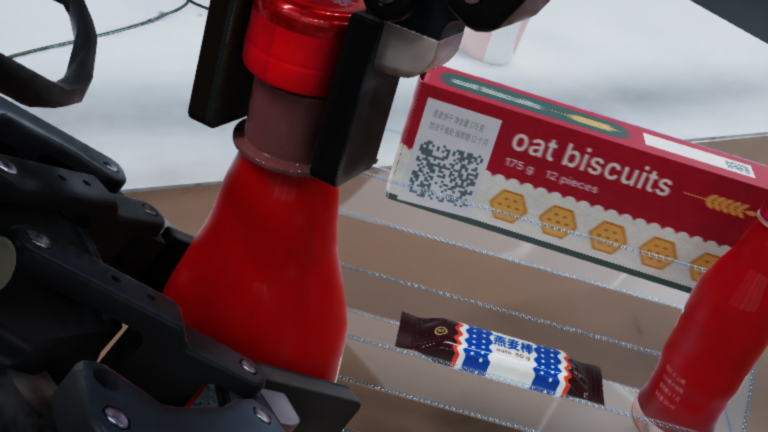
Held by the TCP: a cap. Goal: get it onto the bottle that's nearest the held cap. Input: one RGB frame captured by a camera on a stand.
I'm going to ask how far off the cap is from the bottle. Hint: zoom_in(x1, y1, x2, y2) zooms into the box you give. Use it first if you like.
zoom_in(210, 0, 400, 190)
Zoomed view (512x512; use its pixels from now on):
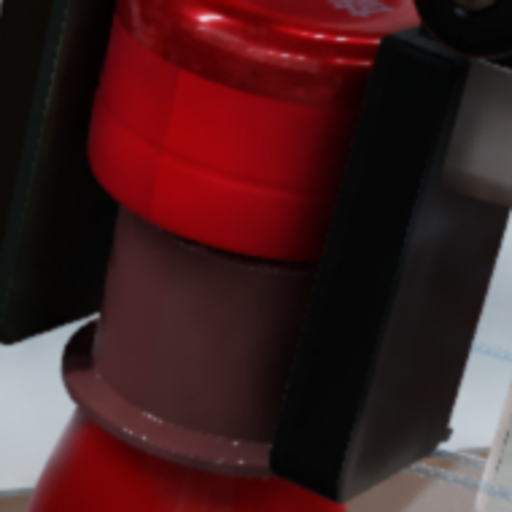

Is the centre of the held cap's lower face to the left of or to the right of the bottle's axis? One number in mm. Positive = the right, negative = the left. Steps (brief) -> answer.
Lower end at [248, 186], bottle at [259, 208]
Gap along the axis ≈ 2.2 mm
Pushed straight on, it lands at [243, 210]
Its miss has a component of 15.4 px to the left
Scale that way ≈ 11.66 px/mm
Offset = 15.4 / 11.66 = 1.3 mm
=> -1.3

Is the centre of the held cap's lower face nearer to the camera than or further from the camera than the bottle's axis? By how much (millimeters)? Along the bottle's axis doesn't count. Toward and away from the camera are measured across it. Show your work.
Lower end at [248, 186], bottle at [259, 208]
Gap along the axis ≈ 2.2 mm
Pushed straight on, it lands at [243, 210]
Its miss has a component of 5.5 px nearer to the camera
Scale that way ≈ 4.73 px/mm
Offset = 5.5 / 4.73 = 1.2 mm
=> 1.2 mm nearer

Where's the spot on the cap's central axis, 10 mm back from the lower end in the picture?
[272, 78]

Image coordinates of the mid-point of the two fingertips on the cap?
[193, 373]

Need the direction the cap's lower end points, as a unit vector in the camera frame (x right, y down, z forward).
[-0.24, 0.83, 0.51]

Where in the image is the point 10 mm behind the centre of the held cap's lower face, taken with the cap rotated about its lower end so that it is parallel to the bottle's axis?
[272, 78]
